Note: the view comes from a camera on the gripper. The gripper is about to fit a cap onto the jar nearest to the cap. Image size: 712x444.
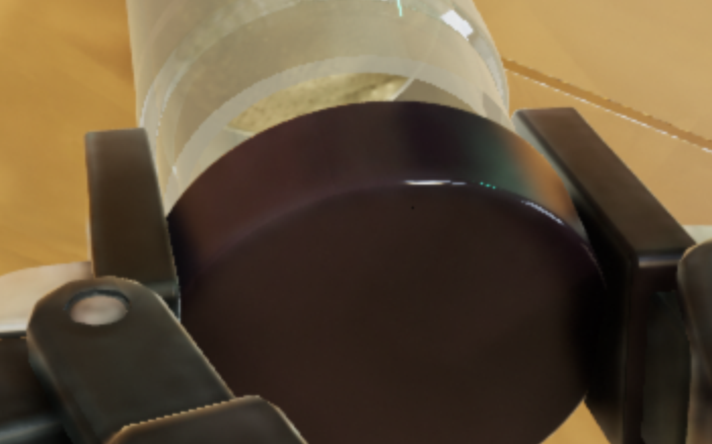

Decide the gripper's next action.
Shift the cap 2.7 mm toward the camera. Then push it straight on.
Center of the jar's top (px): (345,203)
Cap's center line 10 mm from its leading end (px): (382,344)
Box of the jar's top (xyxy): [167, 58, 526, 333]
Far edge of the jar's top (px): (379,328)
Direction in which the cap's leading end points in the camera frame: [-0.08, -0.52, 0.85]
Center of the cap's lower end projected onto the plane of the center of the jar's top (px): (348,222)
